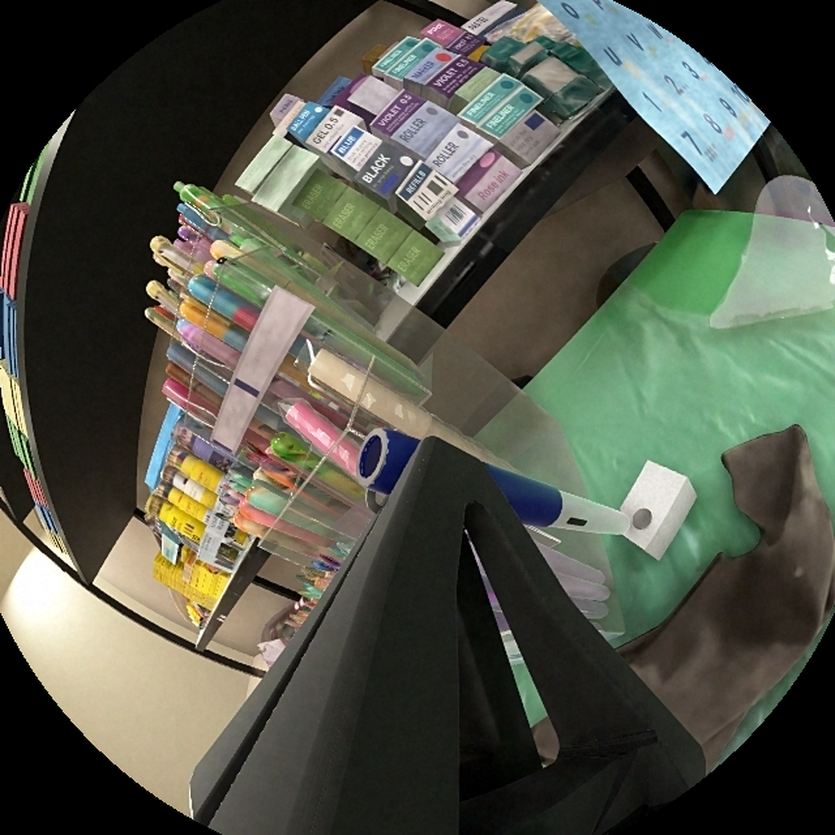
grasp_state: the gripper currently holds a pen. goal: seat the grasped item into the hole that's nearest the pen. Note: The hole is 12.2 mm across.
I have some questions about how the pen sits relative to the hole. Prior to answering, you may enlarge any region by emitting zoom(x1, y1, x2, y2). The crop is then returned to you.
zoom(550, 460, 690, 600)
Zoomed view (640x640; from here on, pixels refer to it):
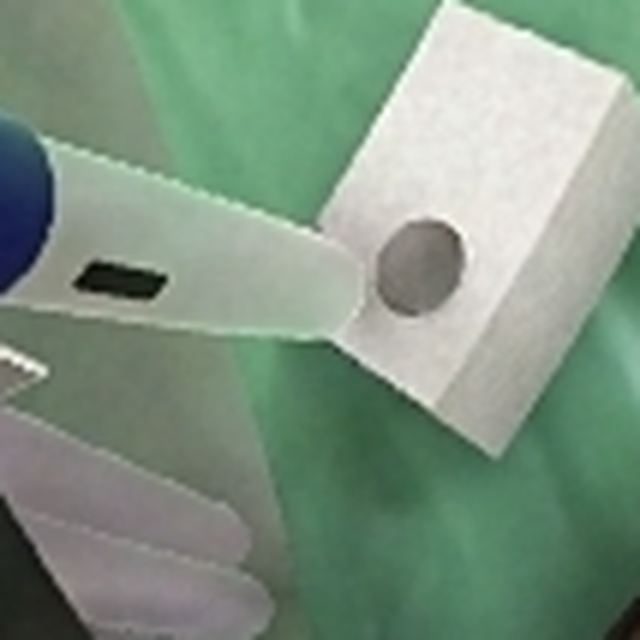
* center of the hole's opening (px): (419, 266)
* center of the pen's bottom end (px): (330, 291)
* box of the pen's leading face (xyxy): [292, 250, 368, 333]
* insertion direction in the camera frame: [0.80, 0.50, 0.34]
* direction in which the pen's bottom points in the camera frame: [0.79, 0.33, 0.51]
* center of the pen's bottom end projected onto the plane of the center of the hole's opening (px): (386, 334)
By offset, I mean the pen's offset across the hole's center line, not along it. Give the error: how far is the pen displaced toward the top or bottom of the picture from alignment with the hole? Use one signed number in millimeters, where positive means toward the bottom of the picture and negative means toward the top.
+4.9 mm
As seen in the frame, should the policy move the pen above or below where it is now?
Above
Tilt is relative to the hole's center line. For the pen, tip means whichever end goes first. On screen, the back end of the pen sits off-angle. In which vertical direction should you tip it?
Up
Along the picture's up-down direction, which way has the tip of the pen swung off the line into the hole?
Upward
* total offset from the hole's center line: 8.9 mm
